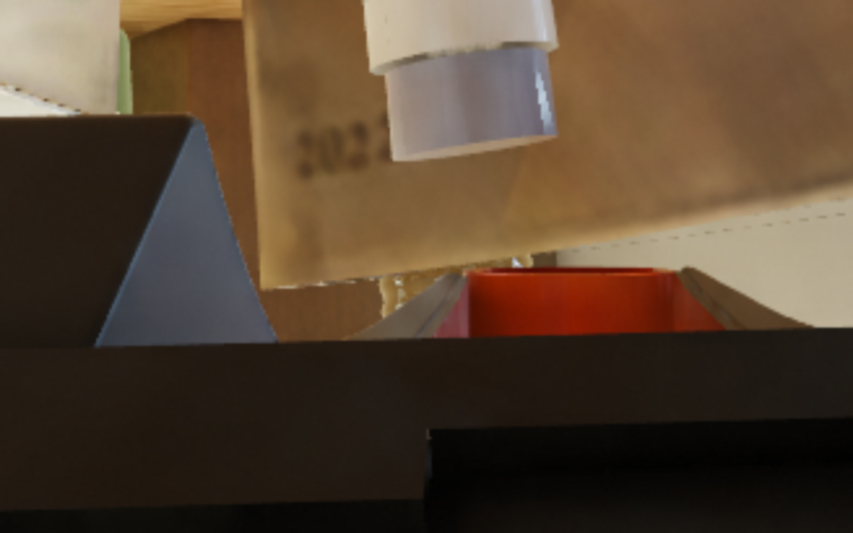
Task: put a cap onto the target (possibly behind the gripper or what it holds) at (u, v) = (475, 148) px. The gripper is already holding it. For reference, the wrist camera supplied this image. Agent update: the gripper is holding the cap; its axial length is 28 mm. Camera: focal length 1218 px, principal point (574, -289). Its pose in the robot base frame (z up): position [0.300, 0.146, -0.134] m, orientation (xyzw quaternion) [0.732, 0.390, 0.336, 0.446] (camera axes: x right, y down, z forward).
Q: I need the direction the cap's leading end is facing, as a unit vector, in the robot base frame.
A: [0.07, 0.12, -0.99]
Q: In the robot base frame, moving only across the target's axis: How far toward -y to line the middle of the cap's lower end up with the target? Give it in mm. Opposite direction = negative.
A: 10.3
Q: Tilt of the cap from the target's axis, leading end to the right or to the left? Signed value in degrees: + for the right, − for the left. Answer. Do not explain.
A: 8
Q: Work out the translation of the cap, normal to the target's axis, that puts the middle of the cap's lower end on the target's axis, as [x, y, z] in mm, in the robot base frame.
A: [-2.7, -10.3, 0.0]
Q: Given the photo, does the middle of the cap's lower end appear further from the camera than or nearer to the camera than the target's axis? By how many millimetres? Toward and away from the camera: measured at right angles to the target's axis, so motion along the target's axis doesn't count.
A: Can't tell exactly from this view: somewhere between 20.0 mm nearer and 2.0 mm further. I'd look again from closer, or from another side.
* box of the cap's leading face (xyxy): [463, 266, 677, 274]
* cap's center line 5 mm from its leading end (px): (570, 314)
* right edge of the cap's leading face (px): (677, 270)
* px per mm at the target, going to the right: 7.6
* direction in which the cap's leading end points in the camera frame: [0.00, -0.92, 0.38]
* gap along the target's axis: 16.2 mm
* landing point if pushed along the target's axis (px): (553, 135)
